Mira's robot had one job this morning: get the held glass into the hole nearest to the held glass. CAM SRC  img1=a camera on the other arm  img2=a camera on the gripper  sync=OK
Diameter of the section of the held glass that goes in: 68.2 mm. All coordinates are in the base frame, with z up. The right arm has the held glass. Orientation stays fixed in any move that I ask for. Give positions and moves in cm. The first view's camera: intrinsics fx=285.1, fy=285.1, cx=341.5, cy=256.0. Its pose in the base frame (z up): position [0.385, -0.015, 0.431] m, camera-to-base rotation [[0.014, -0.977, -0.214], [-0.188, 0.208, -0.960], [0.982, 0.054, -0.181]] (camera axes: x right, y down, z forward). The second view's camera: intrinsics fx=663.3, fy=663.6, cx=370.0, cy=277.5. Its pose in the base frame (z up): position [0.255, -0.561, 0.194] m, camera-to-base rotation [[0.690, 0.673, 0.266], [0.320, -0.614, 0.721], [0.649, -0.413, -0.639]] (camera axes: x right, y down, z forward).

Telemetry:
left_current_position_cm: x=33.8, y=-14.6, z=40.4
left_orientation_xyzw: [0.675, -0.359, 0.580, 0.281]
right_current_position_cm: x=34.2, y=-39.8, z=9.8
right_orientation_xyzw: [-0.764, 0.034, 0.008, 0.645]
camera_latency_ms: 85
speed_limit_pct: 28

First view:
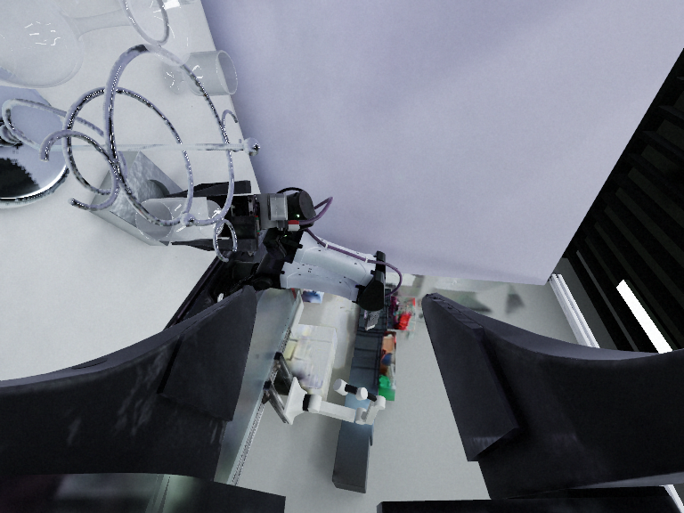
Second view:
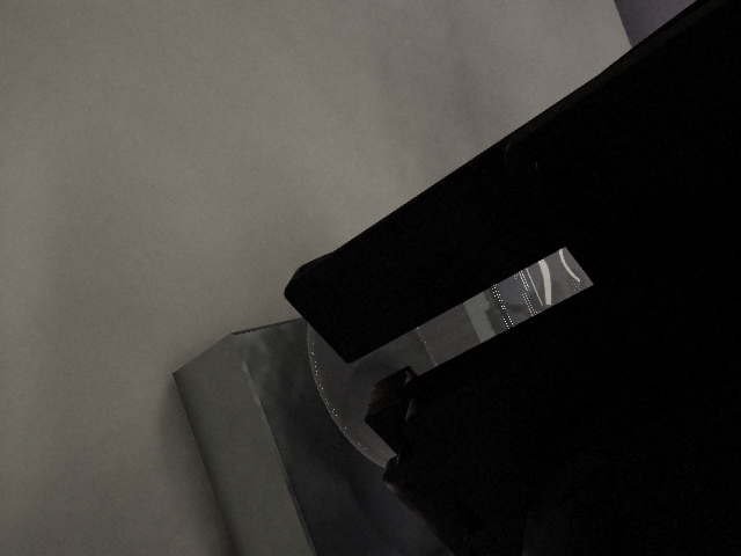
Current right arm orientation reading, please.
[-0.764, 0.034, 0.008, 0.645]
